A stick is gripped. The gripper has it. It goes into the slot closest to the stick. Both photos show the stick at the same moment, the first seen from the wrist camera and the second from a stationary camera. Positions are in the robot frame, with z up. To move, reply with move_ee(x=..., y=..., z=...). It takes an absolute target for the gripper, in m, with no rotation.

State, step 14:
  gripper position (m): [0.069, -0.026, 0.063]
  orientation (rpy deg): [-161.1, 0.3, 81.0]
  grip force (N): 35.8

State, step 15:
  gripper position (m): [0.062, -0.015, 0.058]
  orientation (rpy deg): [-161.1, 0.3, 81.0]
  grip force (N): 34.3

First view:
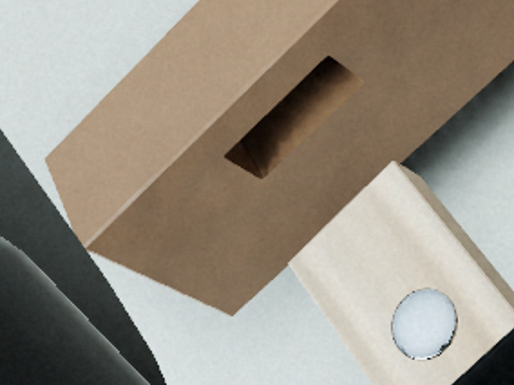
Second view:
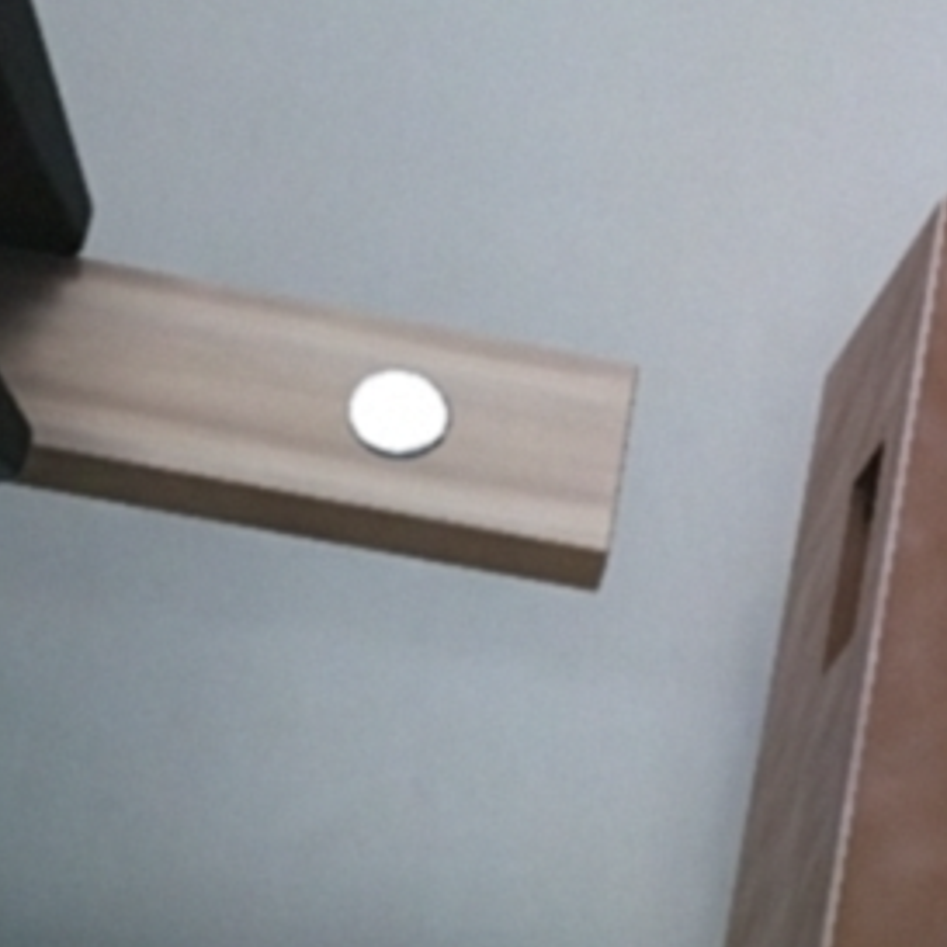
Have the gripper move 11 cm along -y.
move_ee(x=0.062, y=-0.125, z=0.058)
